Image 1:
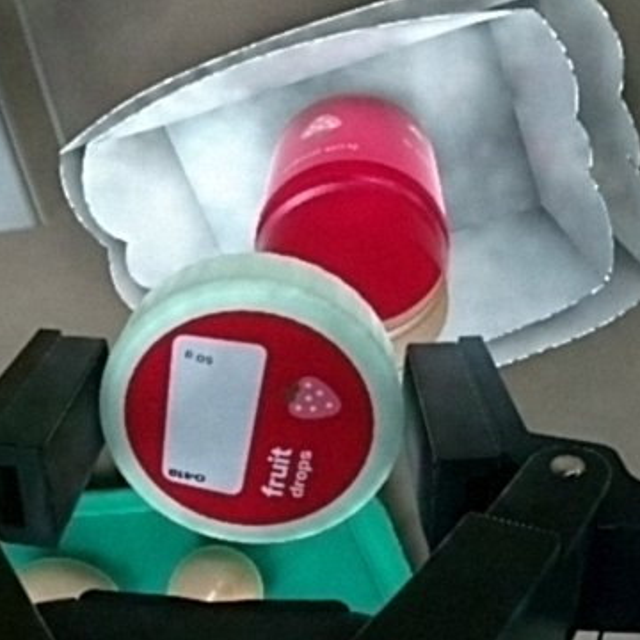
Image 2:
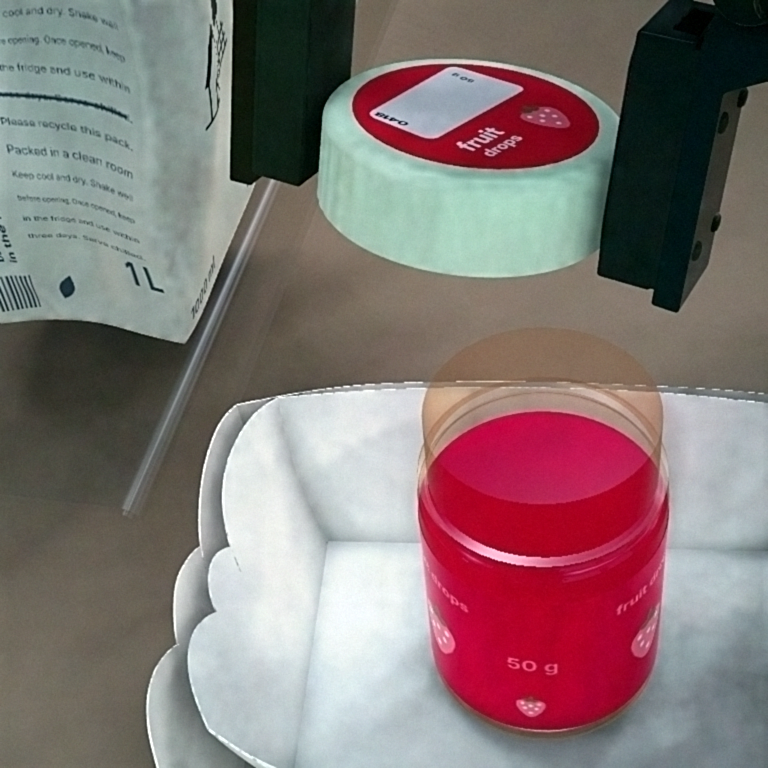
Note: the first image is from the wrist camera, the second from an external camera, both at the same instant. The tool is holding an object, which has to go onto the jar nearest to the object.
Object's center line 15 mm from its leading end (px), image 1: (250, 419)
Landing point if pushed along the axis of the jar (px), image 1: (273, 275)
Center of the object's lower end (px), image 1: (256, 384)
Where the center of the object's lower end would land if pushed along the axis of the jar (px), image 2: (473, 357)
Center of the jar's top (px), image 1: (350, 307)
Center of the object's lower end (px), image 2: (466, 203)
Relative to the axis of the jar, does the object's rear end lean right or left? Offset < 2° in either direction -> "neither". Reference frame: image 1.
neither
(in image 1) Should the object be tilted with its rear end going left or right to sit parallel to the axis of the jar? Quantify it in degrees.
Left, 1.2°
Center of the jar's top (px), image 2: (541, 410)
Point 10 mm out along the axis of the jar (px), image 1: (350, 331)
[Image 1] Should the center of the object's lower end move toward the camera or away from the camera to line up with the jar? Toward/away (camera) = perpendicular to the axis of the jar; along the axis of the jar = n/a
Away
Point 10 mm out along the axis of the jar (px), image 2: (541, 375)
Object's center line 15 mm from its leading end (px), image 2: (474, 128)
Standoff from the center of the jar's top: 40.6 mm
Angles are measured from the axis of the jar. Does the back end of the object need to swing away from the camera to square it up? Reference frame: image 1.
Yes
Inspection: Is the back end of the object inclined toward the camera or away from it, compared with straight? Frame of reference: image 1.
The back end is inclined 14.5° toward the camera.
